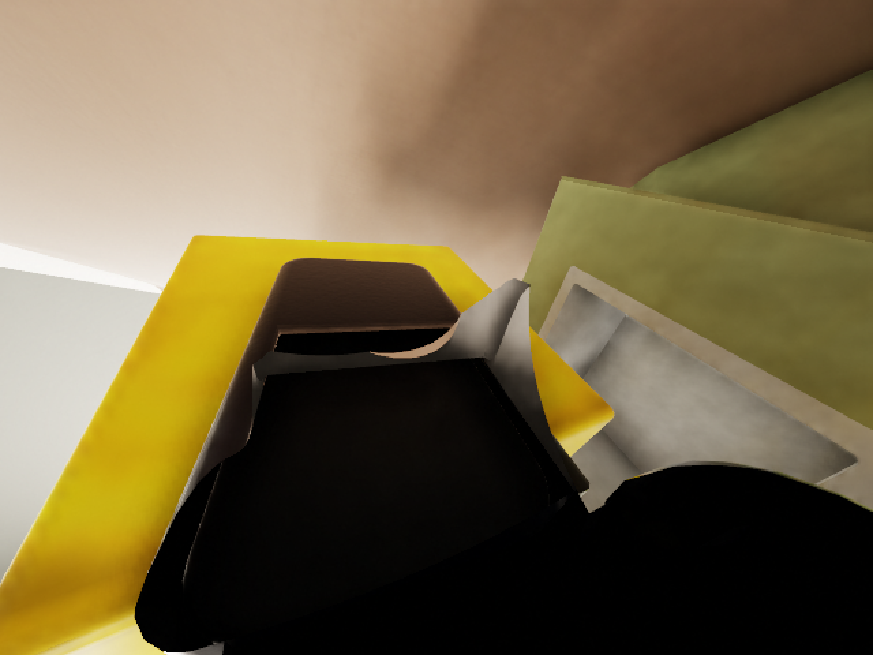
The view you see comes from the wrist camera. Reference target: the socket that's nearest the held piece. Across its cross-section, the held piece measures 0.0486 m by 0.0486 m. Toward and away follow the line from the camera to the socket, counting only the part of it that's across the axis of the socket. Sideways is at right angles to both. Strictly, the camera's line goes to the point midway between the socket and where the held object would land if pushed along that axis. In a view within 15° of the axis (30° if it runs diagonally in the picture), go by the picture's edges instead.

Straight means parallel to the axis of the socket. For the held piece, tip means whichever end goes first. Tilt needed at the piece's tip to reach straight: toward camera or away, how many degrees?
Toward, 5°
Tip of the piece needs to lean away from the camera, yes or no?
No
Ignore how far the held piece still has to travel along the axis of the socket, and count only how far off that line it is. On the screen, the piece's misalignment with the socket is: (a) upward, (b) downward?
(a) upward
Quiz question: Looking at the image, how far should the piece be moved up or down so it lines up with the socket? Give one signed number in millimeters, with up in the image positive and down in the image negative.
-12.7 mm
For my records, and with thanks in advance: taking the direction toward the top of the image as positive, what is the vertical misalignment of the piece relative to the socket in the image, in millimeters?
+12.7 mm
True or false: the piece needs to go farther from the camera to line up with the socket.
False
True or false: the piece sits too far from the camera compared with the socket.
True
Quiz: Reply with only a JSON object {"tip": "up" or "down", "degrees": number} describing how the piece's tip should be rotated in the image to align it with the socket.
{"tip": "down", "degrees": 6}
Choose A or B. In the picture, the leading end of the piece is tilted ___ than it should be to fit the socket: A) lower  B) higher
B
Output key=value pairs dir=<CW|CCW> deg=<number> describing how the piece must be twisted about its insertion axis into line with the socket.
dir=CCW deg=5
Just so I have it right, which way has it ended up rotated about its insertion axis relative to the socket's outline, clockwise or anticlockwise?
Clockwise
